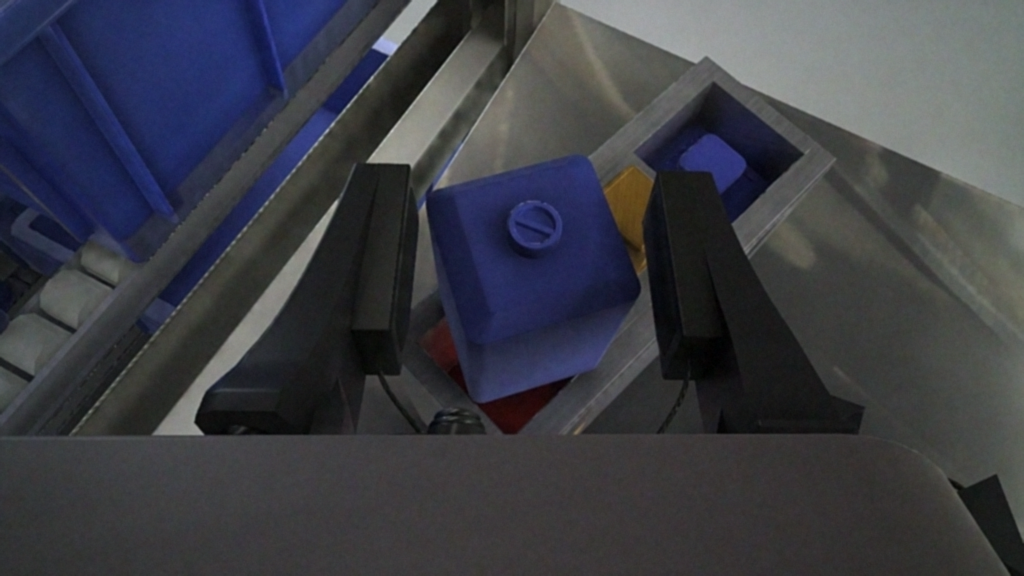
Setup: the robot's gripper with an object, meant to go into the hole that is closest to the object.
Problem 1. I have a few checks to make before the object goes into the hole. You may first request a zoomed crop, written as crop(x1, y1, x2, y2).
crop(250, 110, 650, 510)
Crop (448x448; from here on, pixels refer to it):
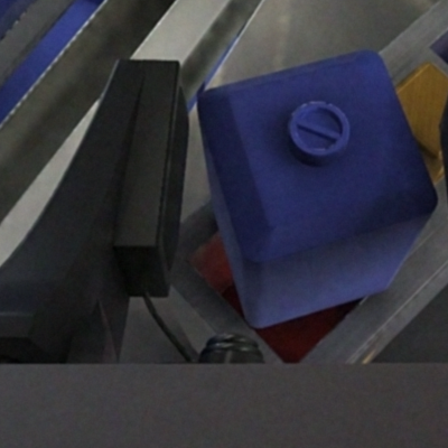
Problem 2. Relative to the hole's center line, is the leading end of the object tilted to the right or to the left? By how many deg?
1° left
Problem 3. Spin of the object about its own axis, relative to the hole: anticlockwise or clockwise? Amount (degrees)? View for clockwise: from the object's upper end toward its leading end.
26° clockwise
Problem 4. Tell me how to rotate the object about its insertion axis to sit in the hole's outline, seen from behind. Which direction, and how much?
Counterclockwise, 26 degrees
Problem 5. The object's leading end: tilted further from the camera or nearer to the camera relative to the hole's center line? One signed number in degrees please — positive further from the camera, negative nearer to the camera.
0
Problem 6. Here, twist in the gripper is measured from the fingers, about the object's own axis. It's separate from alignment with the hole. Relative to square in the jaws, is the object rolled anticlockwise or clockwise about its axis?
Anticlockwise
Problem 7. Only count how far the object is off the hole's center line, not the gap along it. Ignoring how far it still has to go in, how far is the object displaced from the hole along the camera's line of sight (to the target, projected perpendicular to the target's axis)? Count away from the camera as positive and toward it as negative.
+4.8 mm
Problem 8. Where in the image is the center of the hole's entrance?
[295, 260]
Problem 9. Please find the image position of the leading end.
[300, 243]
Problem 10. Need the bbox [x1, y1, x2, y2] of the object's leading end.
[209, 161, 394, 332]
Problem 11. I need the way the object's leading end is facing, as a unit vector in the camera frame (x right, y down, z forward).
[-0.04, 0.36, 0.93]
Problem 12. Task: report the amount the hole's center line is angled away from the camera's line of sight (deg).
16
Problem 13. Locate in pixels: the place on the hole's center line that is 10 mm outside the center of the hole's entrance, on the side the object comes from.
[296, 250]
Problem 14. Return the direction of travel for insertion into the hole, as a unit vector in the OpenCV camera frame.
[-0.03, 0.35, 0.94]
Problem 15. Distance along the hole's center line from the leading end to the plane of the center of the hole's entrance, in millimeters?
2.4 mm
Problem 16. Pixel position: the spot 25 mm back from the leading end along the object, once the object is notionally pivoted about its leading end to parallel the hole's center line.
[304, 215]
